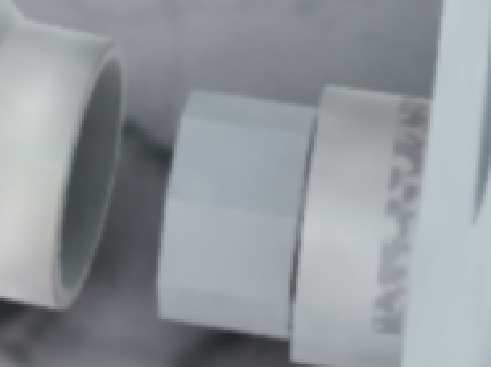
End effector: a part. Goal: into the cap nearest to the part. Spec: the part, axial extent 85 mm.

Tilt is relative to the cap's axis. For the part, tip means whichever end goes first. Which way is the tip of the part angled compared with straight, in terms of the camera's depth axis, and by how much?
Toward the camera, 3°

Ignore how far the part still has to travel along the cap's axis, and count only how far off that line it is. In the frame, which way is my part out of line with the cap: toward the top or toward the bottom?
bottom

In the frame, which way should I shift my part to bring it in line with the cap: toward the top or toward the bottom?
top

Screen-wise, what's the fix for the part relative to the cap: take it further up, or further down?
Take it further up on the screen.

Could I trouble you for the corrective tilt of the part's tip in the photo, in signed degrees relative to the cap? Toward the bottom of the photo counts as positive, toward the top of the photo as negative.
-4°

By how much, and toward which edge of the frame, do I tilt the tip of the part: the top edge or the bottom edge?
4° toward the top edge

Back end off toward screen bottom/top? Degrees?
Toward screen top, 4°
